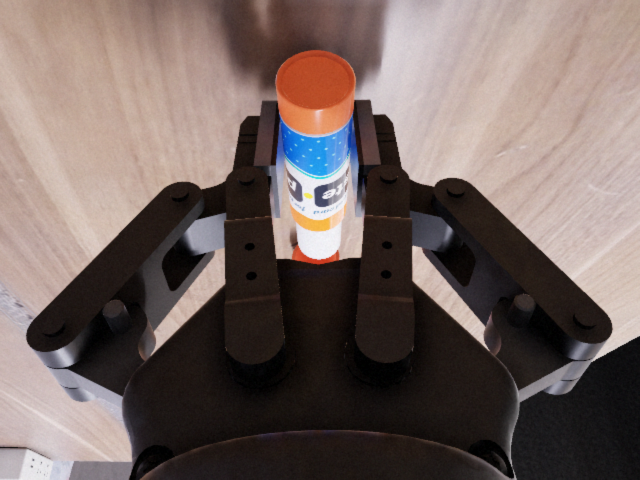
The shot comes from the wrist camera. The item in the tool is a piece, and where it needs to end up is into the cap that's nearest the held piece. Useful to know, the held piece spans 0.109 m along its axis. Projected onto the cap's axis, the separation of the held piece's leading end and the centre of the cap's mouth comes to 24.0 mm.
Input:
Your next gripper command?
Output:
Swing the piece's tail end 3 degrees left and 4 degrees away from the camera, pivoting on its leading end. Shift the piece 0.30 cm left and 0.42 cm away from the camera. Then guide it straight in.
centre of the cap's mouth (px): (315, 256)
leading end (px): (319, 239)
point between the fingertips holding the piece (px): (316, 133)
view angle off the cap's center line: 29 degrees
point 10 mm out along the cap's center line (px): (314, 247)
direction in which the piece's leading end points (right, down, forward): [0.01, 0.44, 0.90]
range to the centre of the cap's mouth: 28.1 cm
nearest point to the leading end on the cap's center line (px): (311, 233)
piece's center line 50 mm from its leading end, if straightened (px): (310, 177)
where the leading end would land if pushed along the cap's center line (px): (322, 263)
